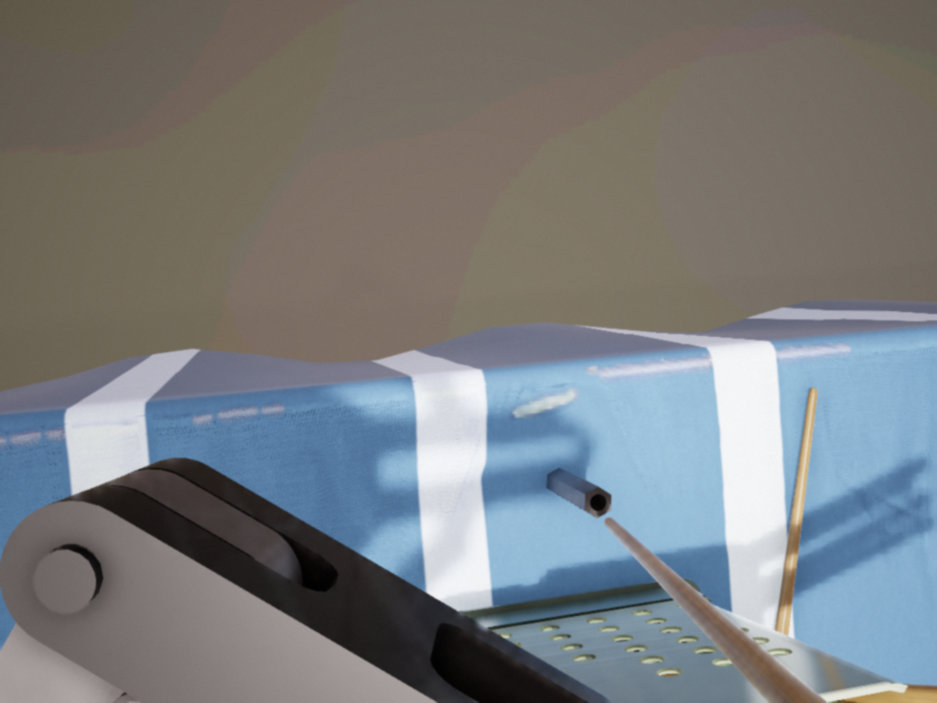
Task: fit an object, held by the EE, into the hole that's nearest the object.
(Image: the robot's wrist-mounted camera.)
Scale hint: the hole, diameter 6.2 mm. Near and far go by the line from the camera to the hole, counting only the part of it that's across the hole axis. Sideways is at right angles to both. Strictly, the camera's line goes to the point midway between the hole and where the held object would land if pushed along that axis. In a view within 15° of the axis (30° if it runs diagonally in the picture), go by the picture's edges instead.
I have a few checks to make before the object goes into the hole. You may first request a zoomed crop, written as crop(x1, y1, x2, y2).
crop(550, 460, 650, 560)
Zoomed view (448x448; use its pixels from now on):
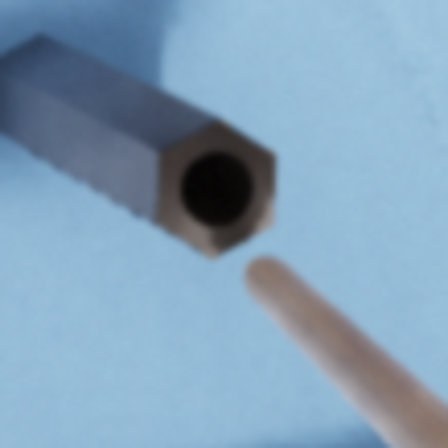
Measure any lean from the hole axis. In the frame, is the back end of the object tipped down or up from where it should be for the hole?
down
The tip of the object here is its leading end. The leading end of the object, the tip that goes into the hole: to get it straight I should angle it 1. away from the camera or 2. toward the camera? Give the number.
2
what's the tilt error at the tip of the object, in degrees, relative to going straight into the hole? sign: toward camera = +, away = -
-5°
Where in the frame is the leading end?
(260, 272)
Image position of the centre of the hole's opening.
(217, 189)
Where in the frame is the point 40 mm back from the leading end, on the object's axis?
(382, 390)
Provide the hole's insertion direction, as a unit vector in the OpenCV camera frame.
[-0.18, -0.01, 0.98]
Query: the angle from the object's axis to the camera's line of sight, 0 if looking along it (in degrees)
17 degrees
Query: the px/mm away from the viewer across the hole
11.6
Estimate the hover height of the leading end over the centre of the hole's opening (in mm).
13.1 mm
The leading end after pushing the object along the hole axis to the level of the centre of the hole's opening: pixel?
(209, 243)
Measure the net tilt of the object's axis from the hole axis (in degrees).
7 degrees
